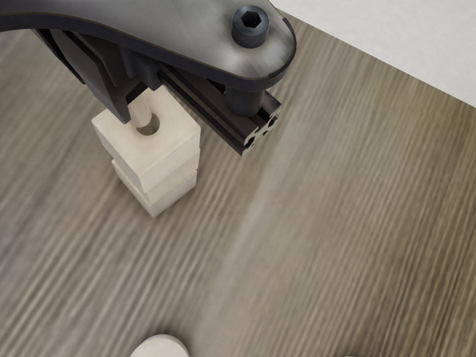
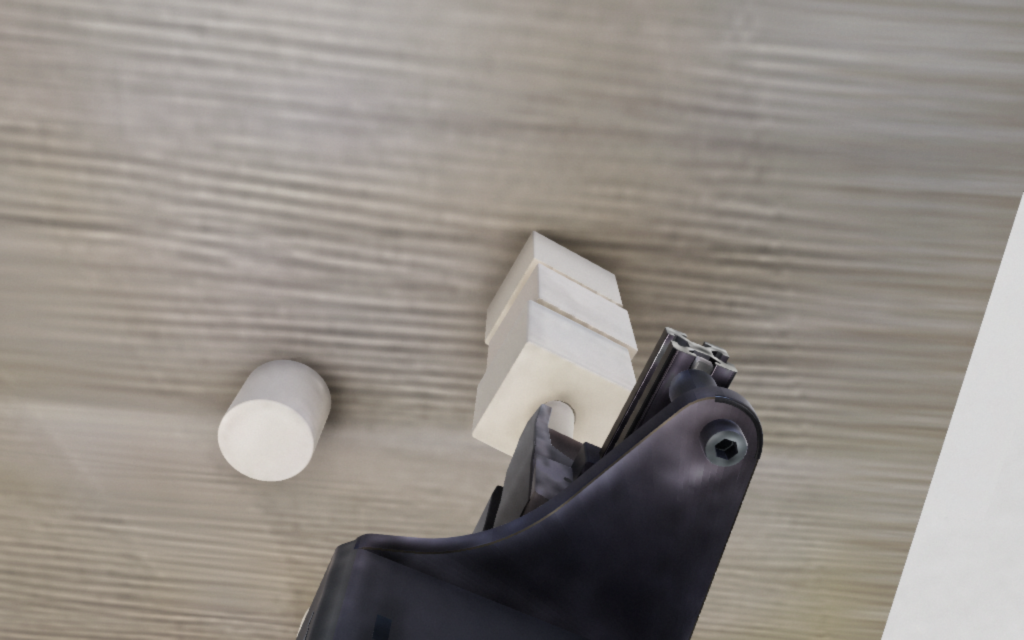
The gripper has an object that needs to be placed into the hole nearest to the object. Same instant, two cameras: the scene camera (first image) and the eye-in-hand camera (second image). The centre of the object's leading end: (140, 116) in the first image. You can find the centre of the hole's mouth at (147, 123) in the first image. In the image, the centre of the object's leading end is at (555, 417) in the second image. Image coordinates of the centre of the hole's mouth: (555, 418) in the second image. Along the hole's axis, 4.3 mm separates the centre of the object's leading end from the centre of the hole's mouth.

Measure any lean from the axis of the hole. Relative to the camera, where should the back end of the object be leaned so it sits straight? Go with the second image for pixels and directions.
Away from the camera
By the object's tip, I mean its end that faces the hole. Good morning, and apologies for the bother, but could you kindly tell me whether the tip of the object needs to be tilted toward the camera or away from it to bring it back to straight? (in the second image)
Toward
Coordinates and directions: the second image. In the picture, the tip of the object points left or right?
right
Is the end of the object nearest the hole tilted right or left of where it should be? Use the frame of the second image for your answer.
right
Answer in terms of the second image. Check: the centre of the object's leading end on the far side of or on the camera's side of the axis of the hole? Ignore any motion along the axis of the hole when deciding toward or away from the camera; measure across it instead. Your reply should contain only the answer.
camera's side
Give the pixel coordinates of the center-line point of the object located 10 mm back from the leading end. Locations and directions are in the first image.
(133, 106)
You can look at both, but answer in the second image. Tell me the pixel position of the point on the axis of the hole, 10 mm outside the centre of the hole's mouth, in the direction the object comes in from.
(557, 438)
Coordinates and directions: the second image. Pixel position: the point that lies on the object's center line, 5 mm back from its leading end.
(554, 425)
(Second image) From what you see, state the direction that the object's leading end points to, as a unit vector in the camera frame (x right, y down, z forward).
[0.09, -0.28, 0.96]
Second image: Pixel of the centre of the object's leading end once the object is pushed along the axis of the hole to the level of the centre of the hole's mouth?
(555, 408)
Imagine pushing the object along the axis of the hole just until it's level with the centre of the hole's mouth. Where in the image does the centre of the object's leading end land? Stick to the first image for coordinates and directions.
(141, 121)
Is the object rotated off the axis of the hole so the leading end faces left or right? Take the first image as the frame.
right
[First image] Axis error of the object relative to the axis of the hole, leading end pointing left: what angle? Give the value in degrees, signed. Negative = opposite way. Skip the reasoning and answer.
-7
